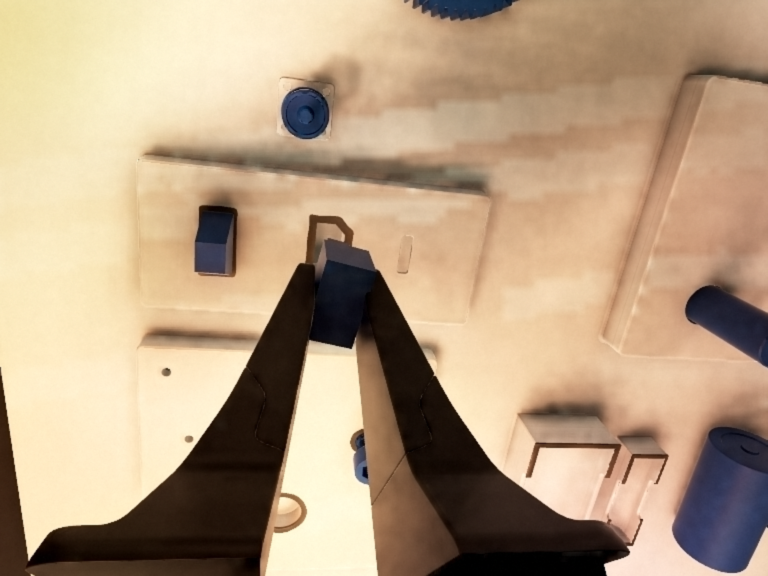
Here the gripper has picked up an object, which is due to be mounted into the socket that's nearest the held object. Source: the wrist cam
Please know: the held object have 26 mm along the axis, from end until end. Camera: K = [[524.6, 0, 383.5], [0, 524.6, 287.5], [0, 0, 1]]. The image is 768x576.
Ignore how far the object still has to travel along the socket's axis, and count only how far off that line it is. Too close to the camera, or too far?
Too close.
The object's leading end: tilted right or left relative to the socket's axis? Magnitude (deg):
0°
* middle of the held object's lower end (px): (333, 268)
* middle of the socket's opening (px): (329, 249)
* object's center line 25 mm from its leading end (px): (339, 303)
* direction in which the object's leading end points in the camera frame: [-0.14, -0.37, 0.92]
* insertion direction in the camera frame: [-0.15, -0.37, 0.92]
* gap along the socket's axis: 34 mm
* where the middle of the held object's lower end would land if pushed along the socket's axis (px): (327, 234)
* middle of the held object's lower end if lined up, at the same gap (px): (335, 286)
